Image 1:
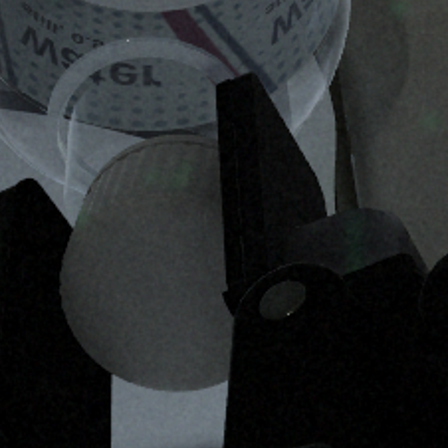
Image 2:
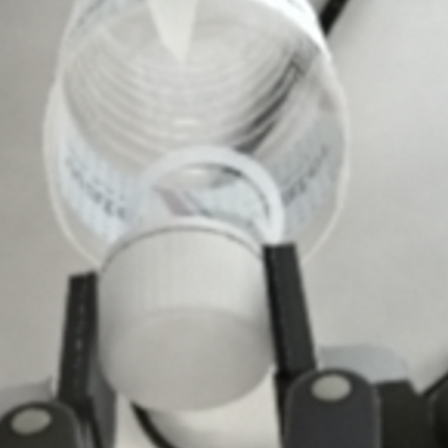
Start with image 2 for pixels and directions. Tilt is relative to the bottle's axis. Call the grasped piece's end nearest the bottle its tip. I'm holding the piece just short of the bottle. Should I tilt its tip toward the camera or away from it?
Away from the camera.

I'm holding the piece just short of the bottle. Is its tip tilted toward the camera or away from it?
Toward the camera.

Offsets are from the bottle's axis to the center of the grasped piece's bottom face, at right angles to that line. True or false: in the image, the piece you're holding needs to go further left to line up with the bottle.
False

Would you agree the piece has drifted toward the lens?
Yes

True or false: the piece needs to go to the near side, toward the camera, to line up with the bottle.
False

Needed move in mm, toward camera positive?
-2.1 mm
